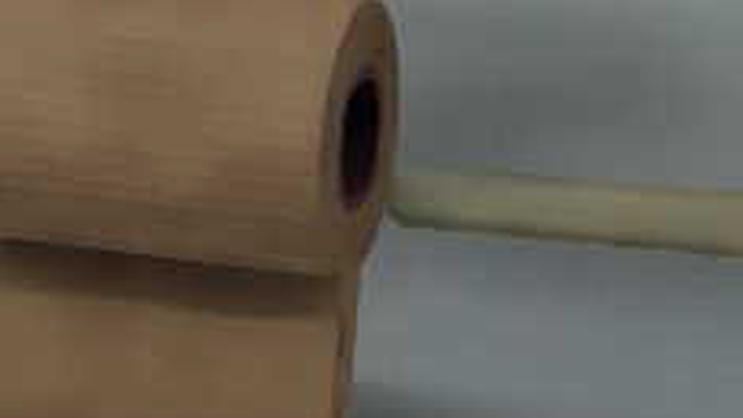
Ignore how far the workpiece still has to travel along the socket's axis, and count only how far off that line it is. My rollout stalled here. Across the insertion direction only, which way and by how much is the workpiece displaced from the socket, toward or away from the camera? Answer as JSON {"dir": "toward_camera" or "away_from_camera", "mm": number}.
{"dir": "away_from_camera", "mm": 1}

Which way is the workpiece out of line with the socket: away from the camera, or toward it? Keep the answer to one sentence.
It is out of line away from the camera.

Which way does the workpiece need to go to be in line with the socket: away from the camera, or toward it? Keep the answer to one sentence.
It needs to go toward the camera.

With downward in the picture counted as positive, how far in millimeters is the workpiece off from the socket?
+3 mm

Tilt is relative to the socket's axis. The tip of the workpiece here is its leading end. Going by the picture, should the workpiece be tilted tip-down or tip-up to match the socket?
tip-up
